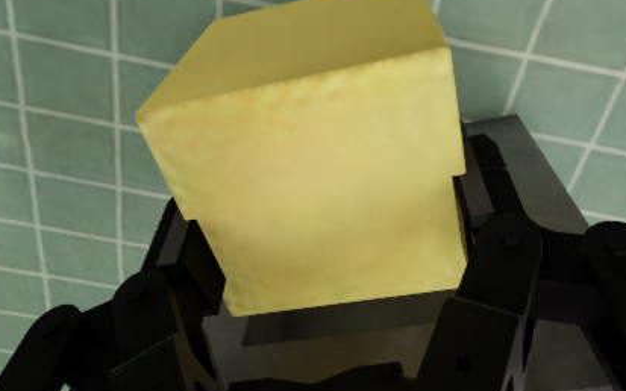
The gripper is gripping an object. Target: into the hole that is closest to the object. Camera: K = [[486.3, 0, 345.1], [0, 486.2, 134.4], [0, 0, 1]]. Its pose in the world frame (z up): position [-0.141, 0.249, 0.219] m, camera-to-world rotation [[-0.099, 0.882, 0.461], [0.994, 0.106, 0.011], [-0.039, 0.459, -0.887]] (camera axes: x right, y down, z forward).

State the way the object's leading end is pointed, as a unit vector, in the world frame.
[0.95, 0.31, -0.06]
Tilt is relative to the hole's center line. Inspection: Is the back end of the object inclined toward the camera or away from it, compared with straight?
The back end is inclined 3° toward the camera.
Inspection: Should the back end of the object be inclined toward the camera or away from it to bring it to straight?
The back end should be inclined 3° away from the camera.
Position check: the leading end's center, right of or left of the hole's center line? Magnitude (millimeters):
0 mm
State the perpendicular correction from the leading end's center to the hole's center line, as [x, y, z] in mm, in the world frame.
[0.1, -0.3, -0.7]
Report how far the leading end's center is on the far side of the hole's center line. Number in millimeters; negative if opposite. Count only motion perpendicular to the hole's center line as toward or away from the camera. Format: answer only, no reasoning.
-1
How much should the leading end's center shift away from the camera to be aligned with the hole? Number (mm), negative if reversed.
1
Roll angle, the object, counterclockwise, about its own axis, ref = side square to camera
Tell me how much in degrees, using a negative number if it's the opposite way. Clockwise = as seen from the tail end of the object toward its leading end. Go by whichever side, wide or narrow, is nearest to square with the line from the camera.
-11
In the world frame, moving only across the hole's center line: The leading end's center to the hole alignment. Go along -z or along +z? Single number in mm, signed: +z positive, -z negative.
-1
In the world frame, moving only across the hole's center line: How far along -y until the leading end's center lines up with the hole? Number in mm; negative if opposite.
0
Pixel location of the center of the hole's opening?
(360, 252)
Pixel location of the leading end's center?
(353, 223)
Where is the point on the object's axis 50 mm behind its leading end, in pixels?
(318, 94)
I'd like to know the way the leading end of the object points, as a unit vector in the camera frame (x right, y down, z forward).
[0.21, 0.84, 0.49]
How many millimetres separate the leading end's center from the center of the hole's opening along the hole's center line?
14 mm
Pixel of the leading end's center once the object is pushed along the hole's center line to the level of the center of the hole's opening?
(361, 253)
